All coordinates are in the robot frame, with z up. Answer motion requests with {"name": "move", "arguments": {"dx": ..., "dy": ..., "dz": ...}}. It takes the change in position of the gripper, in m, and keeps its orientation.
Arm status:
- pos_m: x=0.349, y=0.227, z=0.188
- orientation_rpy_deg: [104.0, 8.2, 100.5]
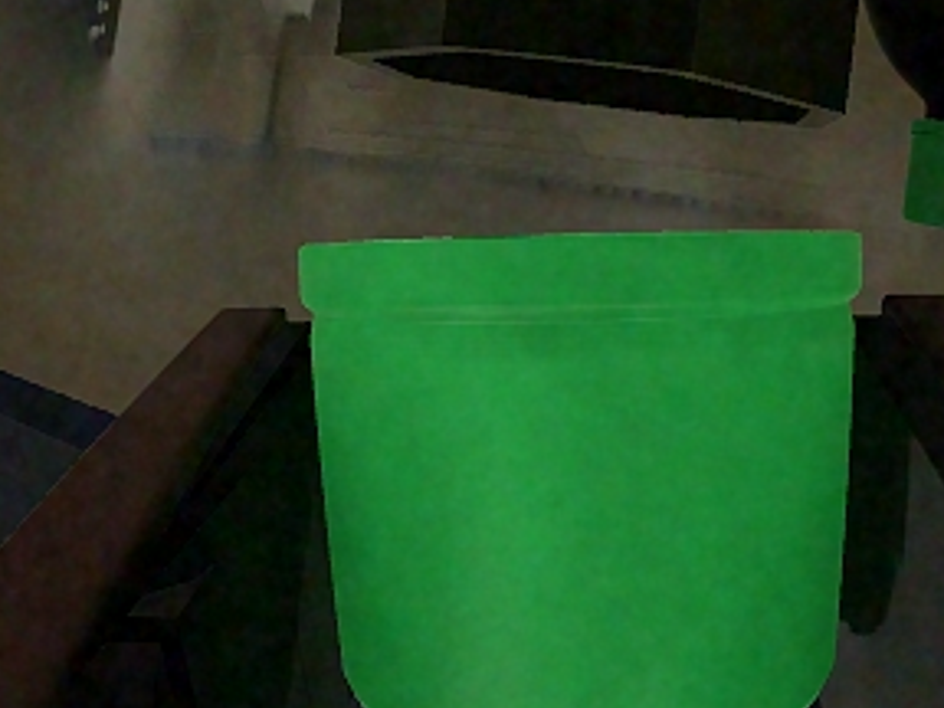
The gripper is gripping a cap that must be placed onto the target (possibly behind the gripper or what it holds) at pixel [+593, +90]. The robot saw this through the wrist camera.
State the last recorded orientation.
[104.0, 8.2, 100.5]
